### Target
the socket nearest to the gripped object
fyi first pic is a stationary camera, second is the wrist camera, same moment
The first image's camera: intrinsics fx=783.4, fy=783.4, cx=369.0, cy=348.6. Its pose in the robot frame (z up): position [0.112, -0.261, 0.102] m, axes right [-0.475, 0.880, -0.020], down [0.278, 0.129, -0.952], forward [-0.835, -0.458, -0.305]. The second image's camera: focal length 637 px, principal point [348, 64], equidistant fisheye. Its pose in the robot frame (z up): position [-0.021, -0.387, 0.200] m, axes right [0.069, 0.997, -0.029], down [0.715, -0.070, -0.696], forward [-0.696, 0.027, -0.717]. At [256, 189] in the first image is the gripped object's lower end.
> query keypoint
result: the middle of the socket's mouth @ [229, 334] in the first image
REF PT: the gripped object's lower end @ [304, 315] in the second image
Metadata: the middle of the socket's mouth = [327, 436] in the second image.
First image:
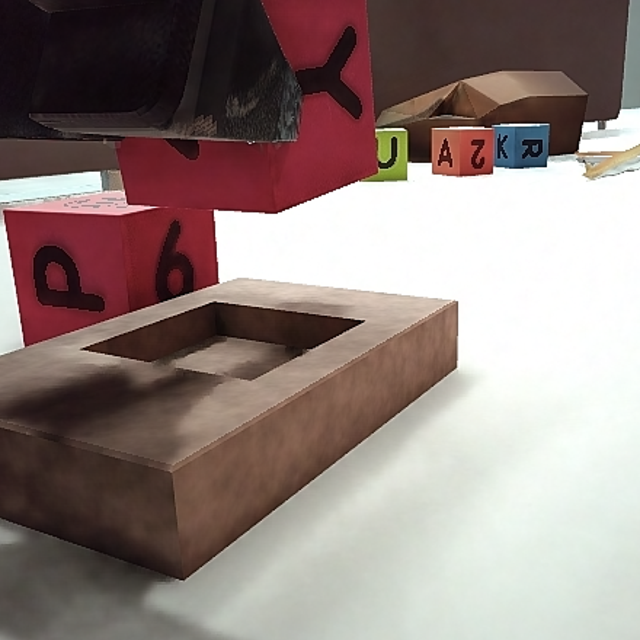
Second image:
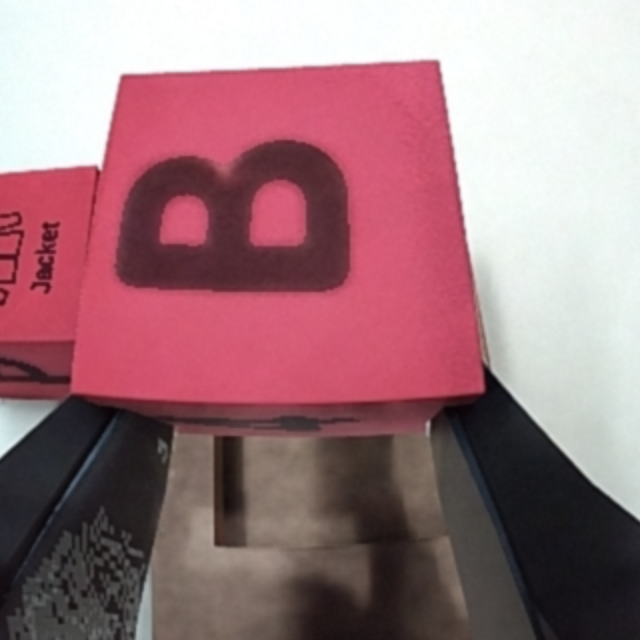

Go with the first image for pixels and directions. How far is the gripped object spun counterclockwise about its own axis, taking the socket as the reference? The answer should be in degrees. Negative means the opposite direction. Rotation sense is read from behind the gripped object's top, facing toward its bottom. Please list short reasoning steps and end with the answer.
Across its bottom, its midline runs from [189, 186] to [332, 192]
Matched to the socket, that would run from [187, 186] to [334, 191]
So it's rolled about 2° clockwise
Answer: -2
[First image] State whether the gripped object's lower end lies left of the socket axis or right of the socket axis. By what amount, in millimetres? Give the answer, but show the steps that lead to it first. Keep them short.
Bottom at [256, 189], socket at [229, 334]
Gap along the axis ≈ 37.4 mm
Pushed straight in, it lands at [265, 317]
Its miss has a component of 36.5 px right
Scale that way ≈ 3.55 px/mm
Offset = 36.5 / 3.55 = 10.3 mm
Answer: Right, 10.3 mm
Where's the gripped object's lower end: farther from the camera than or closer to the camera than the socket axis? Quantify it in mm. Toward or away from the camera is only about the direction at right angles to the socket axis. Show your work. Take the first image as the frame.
Bottom at [256, 189], socket at [229, 334]
Gap along the axis ≈ 37.4 mm
Pushed straight in, it lands at [265, 317]
Its miss has a component of 14.7 px farther from the camera
Scale that way ≈ 0.95 px/mm
Offset = 14.7 / 0.95 = 15.5 mm
Answer: Farther, 15.5 mm
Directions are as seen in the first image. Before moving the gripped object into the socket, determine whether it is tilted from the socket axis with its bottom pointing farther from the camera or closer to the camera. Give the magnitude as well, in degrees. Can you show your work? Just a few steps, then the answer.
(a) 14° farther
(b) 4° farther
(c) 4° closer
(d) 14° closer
If it were straight, the gripped object would be seen about 84° from end-on
It's seen about 80° from end-on
Its top leans 84 - 80 = 4° closer to the camera, so its bottom points farther from the camera
Answer: b
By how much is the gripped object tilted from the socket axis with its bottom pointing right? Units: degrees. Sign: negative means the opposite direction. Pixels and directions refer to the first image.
+4
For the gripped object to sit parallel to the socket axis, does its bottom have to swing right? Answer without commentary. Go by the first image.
No
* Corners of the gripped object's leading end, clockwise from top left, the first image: [126, 205], [242, 170], [379, 173], [276, 214]
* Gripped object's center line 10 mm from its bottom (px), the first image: [252, 153]
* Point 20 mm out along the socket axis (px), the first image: [223, 262]
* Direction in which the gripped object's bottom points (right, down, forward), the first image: [0.08, 0.92, 0.39]
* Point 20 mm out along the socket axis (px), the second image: [321, 420]
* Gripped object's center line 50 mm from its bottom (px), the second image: [270, 214]
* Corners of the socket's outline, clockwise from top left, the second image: [215, 338], [428, 325], [456, 534], [214, 547]
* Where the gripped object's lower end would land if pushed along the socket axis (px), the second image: [317, 367]
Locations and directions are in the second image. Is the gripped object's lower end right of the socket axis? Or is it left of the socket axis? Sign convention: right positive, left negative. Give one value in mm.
-2.6
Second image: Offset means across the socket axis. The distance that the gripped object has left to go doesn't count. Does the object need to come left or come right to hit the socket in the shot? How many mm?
Right, 2.6 mm
